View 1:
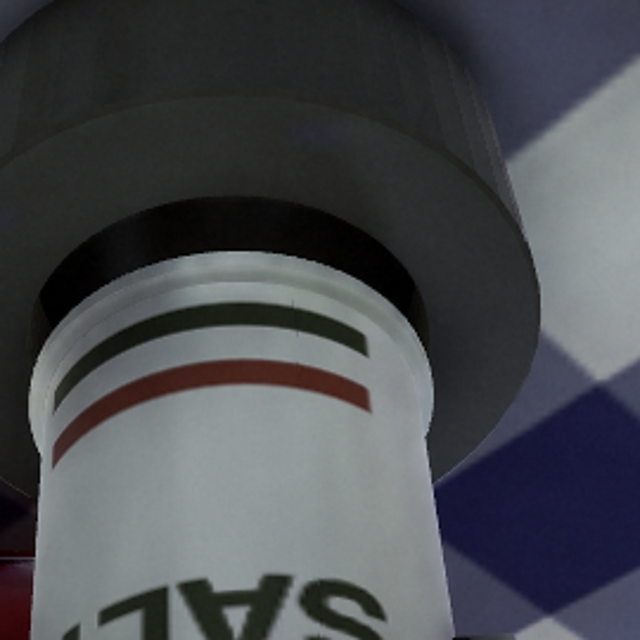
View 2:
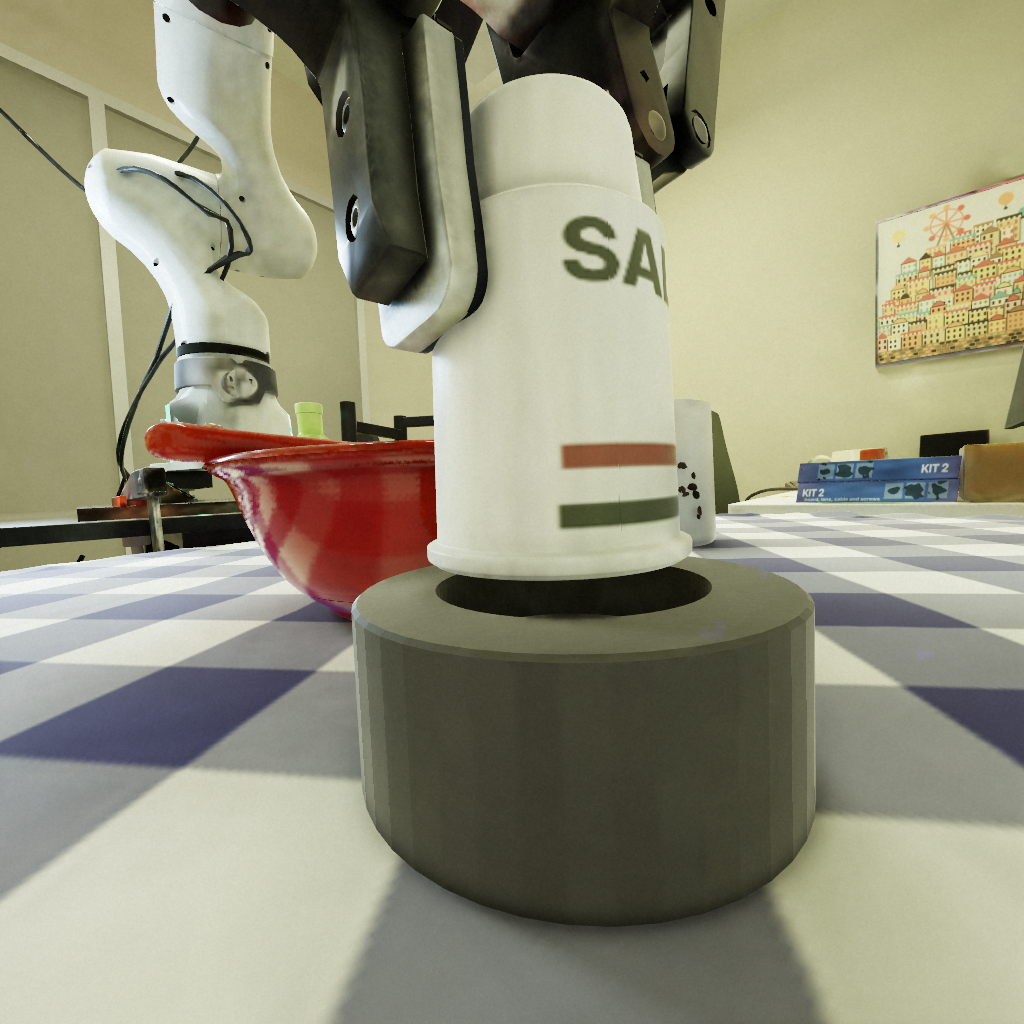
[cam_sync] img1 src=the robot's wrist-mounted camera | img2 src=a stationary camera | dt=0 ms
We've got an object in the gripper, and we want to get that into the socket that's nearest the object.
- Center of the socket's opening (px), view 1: [230, 354]
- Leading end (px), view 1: [232, 397]
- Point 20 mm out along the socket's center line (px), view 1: [234, 490]
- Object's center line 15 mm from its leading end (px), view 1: [237, 500]
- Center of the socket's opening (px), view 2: [568, 580]
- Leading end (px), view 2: [556, 555]
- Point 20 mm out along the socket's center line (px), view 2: [564, 465]
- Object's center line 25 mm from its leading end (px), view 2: [551, 413]
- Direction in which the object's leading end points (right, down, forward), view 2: [0.04, 1.00, 0.07]
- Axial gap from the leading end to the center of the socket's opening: 4.2 mm
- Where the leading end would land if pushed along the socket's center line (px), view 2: [557, 578]
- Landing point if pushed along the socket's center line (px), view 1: [231, 371]
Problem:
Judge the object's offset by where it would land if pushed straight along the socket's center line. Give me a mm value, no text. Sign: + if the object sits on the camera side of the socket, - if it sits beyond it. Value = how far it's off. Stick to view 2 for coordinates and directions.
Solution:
-1.9
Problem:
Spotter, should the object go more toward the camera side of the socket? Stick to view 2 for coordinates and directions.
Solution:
Yes
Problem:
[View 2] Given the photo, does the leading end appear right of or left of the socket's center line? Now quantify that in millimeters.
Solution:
Left, 2.0 mm
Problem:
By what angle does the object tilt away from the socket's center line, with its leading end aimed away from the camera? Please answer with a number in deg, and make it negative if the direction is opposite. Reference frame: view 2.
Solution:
1
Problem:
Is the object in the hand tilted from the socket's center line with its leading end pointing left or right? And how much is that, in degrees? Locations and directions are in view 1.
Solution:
Left, 1 deg
